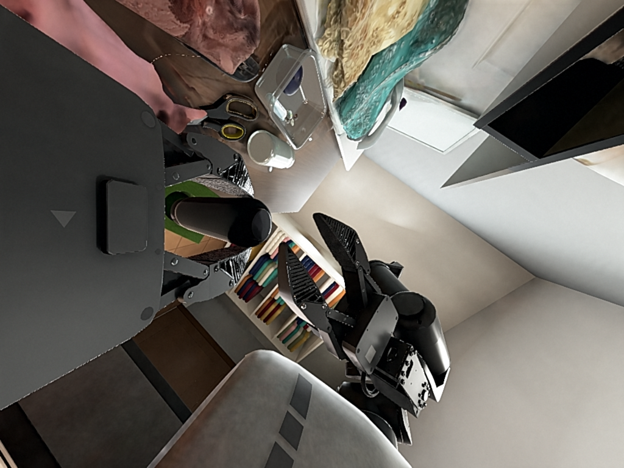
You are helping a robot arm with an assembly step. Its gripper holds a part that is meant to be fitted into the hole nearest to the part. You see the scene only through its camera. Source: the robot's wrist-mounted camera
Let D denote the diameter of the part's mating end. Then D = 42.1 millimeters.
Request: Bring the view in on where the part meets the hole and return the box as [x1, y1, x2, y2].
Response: [130, 130, 280, 280]
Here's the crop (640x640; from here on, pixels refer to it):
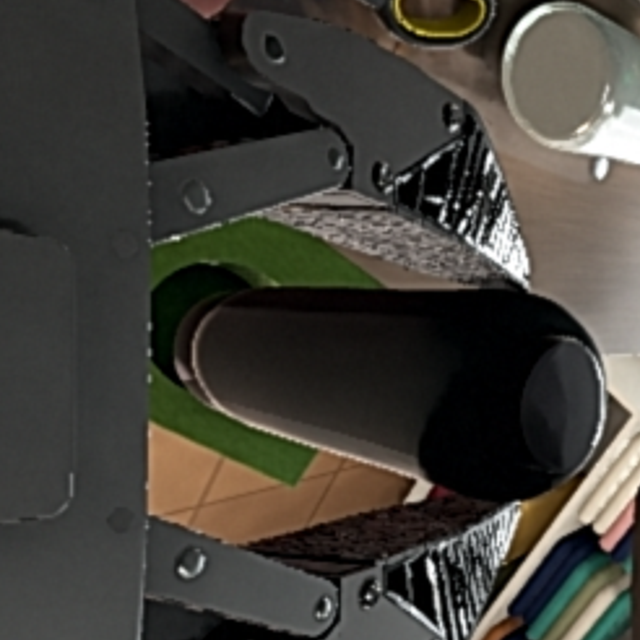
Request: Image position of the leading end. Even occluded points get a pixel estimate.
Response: (243, 352)
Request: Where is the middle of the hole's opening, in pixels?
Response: (226, 331)
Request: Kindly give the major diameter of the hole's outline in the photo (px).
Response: 163
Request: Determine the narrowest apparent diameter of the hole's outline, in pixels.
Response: 136
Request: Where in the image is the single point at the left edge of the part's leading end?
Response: (172, 359)
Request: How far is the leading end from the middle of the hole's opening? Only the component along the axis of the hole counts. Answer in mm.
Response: Hard to tell from nearly end-on: about 0 to 25 mm. A side view would settle it.
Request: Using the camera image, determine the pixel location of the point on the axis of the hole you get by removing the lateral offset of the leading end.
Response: (246, 334)
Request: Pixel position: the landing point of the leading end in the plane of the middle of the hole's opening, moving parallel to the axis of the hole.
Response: (223, 348)
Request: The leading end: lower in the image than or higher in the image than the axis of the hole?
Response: Lower
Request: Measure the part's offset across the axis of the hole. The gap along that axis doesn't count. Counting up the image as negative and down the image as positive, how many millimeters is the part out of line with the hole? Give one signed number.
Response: +5.2 mm
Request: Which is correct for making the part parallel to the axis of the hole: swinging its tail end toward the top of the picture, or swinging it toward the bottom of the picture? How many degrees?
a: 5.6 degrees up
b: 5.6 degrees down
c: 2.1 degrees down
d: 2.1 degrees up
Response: d
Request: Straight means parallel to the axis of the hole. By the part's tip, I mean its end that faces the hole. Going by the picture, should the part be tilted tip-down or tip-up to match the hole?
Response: tip-down
